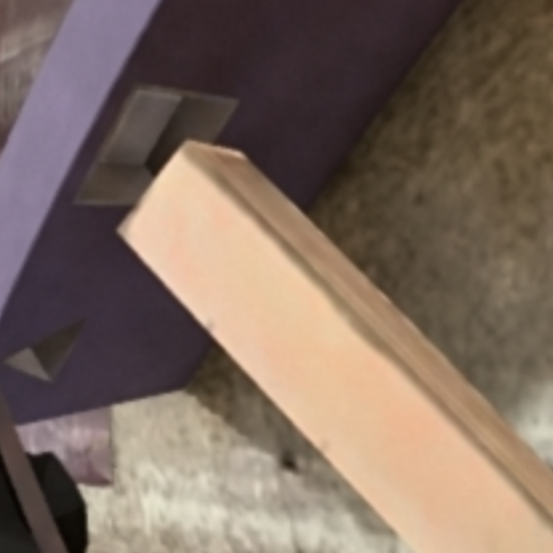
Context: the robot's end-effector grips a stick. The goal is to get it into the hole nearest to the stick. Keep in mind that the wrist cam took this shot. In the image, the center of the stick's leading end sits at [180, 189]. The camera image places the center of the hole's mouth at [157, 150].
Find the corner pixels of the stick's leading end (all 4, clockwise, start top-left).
[186, 139], [239, 152], [175, 231], [116, 230]

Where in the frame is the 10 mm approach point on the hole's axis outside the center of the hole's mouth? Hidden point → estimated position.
[179, 175]

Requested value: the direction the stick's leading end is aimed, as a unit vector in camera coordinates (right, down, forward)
[-0.68, -0.72, 0.16]

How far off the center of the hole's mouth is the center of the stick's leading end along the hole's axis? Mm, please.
13.2 mm

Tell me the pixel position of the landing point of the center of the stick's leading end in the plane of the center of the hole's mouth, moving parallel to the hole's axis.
[151, 154]

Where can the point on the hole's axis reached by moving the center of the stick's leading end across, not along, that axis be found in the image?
[186, 184]

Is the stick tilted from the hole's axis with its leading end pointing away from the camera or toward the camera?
Toward

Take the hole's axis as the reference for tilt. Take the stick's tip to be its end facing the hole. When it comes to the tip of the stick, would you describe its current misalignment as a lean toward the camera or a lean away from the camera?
Toward

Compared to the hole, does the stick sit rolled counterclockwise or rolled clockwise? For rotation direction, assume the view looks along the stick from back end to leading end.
Clockwise

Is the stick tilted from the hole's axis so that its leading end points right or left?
Left

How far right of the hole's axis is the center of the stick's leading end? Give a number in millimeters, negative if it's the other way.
-1.8

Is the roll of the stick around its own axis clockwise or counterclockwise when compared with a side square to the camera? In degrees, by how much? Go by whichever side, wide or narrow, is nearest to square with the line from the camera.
18 deg counterclockwise
